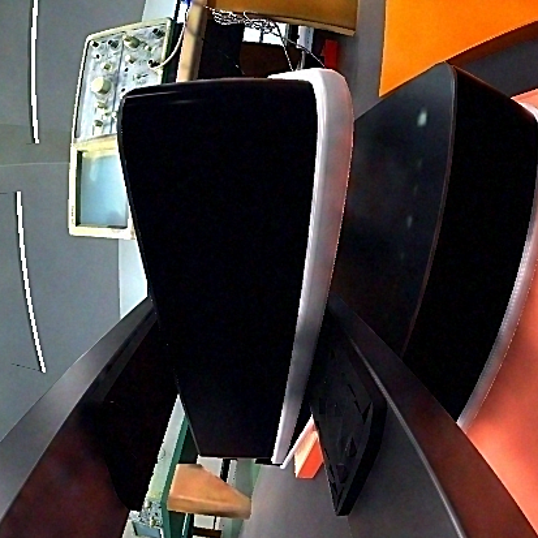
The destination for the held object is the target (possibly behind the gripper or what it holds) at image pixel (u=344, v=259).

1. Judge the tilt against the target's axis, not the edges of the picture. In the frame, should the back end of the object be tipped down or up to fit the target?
up
